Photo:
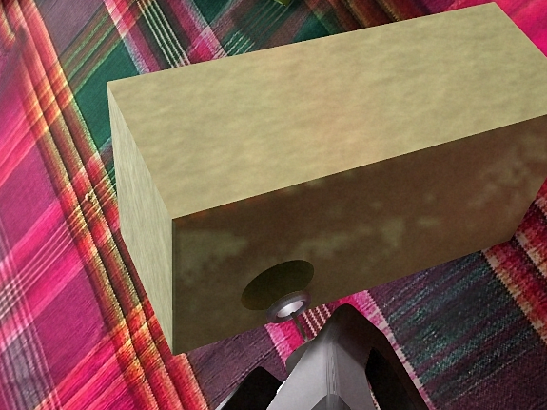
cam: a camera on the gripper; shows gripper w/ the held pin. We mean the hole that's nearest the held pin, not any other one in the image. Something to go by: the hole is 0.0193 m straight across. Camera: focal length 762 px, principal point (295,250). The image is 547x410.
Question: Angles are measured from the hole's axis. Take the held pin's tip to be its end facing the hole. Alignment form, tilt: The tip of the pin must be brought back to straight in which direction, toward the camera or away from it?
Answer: The tip must be brought back 7° away from the camera.
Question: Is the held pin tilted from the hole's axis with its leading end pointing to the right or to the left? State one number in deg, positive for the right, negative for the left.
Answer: -1
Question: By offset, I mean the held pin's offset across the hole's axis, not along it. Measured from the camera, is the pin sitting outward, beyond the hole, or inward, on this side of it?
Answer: Outward
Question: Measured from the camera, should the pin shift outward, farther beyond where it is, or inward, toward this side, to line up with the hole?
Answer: Inward
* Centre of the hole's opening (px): (278,285)
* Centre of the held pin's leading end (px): (285,301)
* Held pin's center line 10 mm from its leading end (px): (304,335)
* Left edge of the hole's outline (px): (242,305)
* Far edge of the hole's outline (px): (286,301)
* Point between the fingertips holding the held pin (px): (316,353)
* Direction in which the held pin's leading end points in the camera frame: [-0.46, -0.80, 0.39]
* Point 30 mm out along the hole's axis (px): (334,392)
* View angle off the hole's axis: 62 deg
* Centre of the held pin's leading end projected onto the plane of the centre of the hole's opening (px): (284,299)
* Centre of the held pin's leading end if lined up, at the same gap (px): (279,288)
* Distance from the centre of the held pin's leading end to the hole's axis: 0.81 cm
